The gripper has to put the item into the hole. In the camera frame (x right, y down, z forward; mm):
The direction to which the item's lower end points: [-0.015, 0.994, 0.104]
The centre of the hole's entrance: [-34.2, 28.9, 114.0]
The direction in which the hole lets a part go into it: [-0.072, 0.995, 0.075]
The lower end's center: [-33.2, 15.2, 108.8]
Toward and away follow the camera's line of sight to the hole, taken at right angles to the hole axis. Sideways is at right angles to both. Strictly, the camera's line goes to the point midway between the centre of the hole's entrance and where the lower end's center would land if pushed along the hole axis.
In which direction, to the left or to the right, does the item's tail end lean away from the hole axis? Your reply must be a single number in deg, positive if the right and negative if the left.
-4

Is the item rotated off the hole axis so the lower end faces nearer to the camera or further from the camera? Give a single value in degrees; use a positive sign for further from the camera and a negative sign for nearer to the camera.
1

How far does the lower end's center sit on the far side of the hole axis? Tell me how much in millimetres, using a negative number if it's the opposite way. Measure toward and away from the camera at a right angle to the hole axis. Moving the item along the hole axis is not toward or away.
-4

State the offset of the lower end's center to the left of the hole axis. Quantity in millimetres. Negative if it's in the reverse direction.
1
